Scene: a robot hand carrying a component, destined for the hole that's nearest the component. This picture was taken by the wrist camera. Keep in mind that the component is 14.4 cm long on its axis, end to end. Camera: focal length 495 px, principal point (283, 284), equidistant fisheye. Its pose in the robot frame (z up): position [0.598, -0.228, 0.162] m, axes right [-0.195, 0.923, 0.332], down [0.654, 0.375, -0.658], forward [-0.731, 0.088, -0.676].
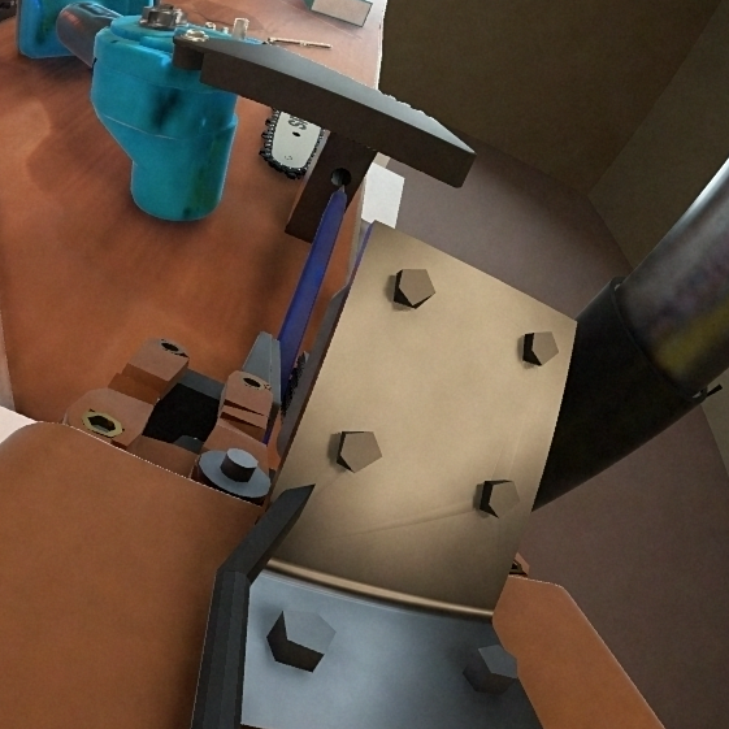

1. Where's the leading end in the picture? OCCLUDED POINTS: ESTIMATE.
(343, 185)
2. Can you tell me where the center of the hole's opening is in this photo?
(341, 177)
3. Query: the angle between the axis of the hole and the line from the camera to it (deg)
29.3 degrees
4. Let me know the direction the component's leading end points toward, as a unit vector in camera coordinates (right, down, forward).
[0.27, -0.78, 0.57]
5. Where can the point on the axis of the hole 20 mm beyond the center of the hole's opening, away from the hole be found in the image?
(336, 197)
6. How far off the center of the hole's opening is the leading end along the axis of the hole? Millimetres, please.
7.6 mm
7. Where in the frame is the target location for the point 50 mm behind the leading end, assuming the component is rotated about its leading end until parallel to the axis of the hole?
(330, 246)
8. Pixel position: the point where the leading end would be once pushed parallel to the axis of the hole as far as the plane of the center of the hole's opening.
(344, 178)
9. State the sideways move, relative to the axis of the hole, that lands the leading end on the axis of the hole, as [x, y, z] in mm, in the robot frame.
[0.0, -1.7, -0.4]
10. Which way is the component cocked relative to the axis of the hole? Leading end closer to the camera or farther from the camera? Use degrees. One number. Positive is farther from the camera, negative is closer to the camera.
-11.9
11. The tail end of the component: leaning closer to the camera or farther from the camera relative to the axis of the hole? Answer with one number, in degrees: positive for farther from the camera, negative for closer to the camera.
11.9
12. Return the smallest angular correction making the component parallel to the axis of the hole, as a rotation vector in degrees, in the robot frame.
[0, -12, 1]
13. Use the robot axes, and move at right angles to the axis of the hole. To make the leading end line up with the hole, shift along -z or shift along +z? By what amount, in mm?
-z, 0.4 mm
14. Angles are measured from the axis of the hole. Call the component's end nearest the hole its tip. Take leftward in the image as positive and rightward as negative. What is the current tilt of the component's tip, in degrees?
-3.6°
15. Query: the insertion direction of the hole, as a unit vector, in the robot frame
[-1.00, 0.00, 0.00]
